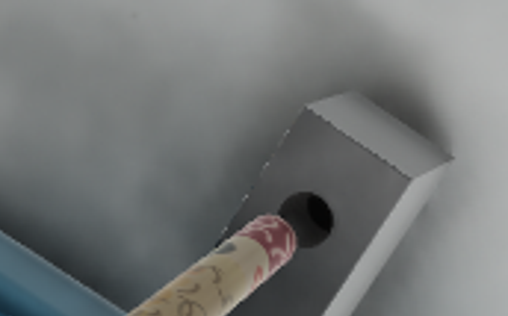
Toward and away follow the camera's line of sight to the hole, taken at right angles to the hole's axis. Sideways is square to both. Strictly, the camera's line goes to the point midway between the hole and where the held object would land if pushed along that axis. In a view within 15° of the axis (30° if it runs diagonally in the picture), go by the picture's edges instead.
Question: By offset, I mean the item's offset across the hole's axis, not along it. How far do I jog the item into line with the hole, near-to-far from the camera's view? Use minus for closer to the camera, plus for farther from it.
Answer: +1.9 mm
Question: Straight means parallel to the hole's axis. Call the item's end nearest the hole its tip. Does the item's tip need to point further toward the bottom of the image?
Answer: Yes
